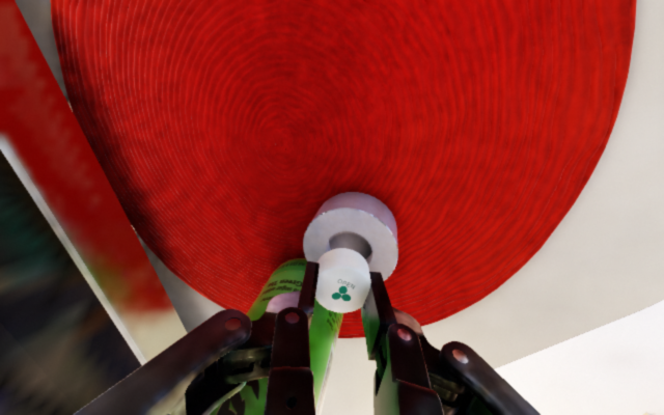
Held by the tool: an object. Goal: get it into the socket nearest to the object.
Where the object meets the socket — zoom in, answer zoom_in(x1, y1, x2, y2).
zoom_in(300, 200, 430, 330)
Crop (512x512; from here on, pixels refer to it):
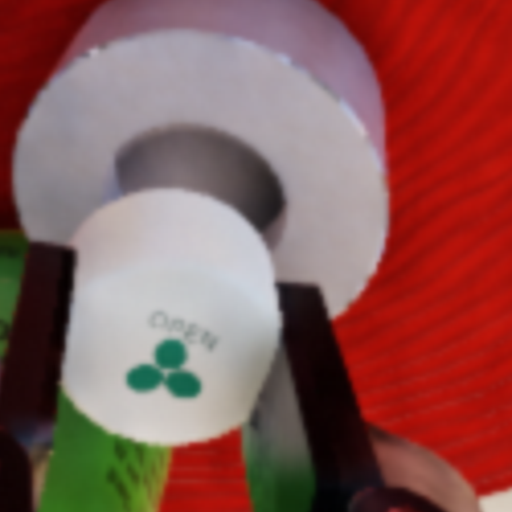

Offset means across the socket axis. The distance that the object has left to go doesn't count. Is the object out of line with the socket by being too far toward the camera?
Yes

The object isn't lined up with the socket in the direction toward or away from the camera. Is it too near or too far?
Too near

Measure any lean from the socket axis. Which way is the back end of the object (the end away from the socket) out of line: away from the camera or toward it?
Toward it

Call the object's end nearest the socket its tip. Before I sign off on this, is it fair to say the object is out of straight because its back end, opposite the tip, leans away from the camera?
No

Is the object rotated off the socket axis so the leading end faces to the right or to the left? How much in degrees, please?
left, 11°

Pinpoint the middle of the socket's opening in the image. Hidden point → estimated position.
[191, 205]

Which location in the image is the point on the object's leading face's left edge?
[63, 255]

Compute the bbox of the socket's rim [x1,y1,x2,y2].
[100, 123, 286, 282]

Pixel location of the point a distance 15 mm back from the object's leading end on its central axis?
[168, 346]

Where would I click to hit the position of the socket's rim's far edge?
[171, 277]

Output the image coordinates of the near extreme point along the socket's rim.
[214, 127]

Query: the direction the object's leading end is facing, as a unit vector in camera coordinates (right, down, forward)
[0.02, -0.36, 0.93]

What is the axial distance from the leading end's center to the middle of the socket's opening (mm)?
22.7 mm

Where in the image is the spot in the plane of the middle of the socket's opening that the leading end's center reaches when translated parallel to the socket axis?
[190, 190]

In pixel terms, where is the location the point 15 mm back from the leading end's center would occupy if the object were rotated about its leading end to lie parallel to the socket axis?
[145, 348]
